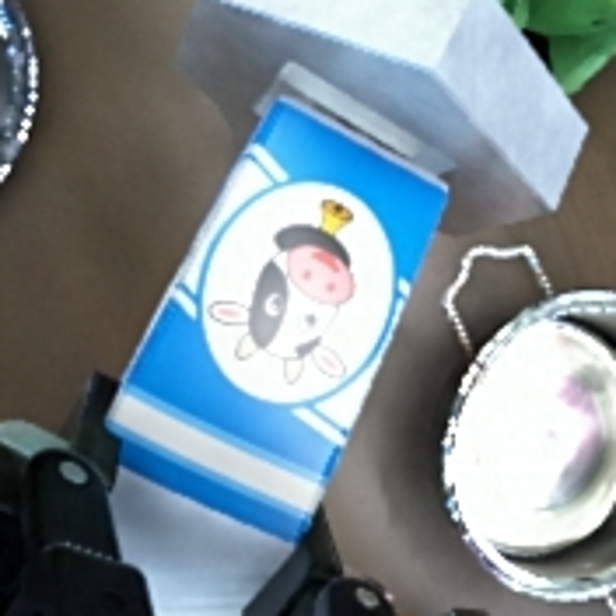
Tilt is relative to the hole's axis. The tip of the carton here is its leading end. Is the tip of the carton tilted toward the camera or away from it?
away
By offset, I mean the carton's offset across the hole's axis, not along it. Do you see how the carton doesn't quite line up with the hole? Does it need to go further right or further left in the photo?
It needs to go further left.
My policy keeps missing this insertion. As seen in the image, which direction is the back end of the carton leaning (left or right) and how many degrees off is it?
Right, 2.4 degrees
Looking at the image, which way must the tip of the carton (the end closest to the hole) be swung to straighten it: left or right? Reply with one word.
right
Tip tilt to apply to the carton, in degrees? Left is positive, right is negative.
-2.4°
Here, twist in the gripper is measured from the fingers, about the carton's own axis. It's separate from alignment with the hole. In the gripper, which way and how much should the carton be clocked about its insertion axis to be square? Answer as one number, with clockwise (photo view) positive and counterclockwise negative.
6.7°
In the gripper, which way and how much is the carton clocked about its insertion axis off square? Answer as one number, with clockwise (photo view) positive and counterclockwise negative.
-6.7°
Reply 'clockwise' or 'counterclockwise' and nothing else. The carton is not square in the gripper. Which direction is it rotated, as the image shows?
counterclockwise
